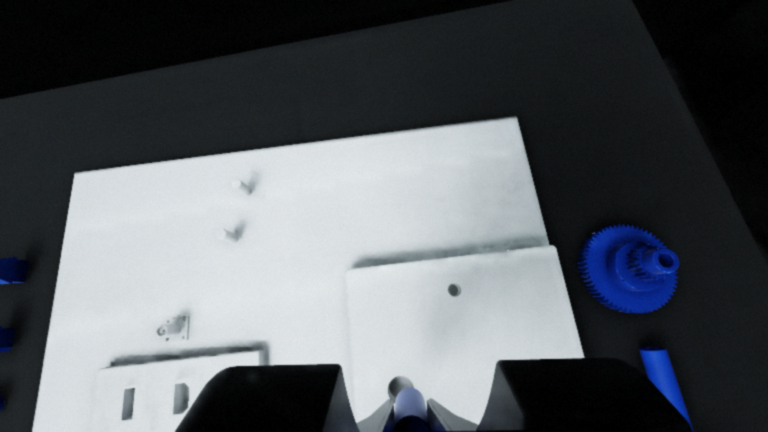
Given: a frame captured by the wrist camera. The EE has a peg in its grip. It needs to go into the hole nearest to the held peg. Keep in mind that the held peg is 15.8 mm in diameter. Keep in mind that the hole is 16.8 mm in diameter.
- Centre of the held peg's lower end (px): (410, 403)
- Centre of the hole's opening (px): (401, 390)
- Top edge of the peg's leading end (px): (409, 387)
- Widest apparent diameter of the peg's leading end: 34 px
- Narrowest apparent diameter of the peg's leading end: 29 px

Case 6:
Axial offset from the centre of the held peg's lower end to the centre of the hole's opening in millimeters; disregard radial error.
Unclear from nearly end-on: about 17 to 41 mm. A side view would help.
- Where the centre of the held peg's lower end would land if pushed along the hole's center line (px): (408, 386)
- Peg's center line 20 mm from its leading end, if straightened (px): (411, 416)

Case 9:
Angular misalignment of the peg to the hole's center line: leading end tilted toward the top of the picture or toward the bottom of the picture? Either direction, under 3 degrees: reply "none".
none

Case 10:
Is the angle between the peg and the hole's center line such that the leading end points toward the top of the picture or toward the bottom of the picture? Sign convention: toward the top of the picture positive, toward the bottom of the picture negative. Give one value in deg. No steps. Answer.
-1

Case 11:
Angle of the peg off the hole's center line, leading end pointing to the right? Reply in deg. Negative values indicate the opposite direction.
0

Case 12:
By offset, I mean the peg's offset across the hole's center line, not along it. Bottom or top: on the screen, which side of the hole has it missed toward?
top

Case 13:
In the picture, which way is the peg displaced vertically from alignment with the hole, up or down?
Up
